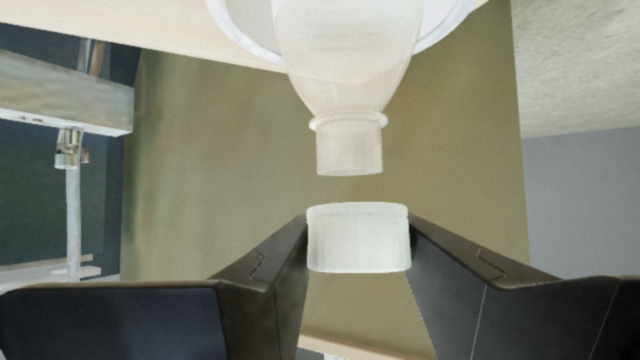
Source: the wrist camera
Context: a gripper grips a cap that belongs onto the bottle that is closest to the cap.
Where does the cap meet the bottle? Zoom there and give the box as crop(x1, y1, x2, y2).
crop(290, 90, 470, 270)
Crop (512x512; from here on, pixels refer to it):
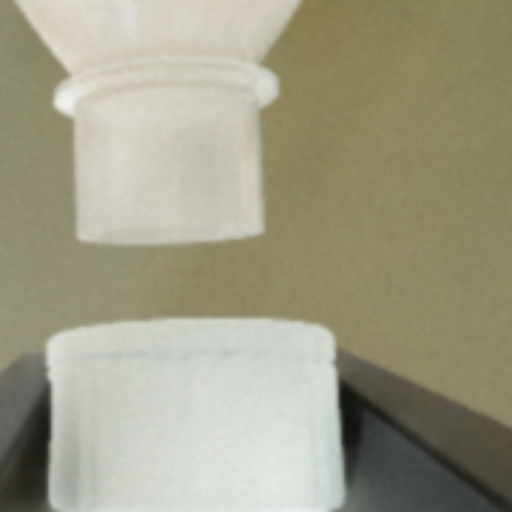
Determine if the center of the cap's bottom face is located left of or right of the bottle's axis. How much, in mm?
Right, 1.8 mm
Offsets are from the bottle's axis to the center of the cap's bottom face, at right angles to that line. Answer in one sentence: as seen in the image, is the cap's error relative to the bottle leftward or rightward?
Its error is rightward.
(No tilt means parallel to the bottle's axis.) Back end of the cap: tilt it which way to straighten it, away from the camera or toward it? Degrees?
Away from the camera, 7.5°
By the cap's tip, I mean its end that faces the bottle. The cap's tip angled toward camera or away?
away
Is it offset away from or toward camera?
Toward
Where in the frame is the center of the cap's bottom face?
(187, 337)
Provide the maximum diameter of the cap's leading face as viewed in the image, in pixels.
285 px
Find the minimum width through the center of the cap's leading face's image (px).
33 px
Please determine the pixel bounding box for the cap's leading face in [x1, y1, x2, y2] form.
[47, 318, 332, 351]
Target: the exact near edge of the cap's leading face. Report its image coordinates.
(188, 318)
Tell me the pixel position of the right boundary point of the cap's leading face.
(331, 334)
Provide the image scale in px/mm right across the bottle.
7.5
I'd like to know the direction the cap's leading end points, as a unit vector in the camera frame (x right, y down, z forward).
[-0.01, -0.98, 0.21]
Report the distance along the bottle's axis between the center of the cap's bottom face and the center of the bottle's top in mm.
13.4 mm
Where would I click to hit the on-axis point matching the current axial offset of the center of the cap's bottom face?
(172, 336)
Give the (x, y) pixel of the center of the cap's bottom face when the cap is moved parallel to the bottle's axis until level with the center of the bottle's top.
(184, 222)
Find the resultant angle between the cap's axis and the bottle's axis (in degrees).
7.5 deg
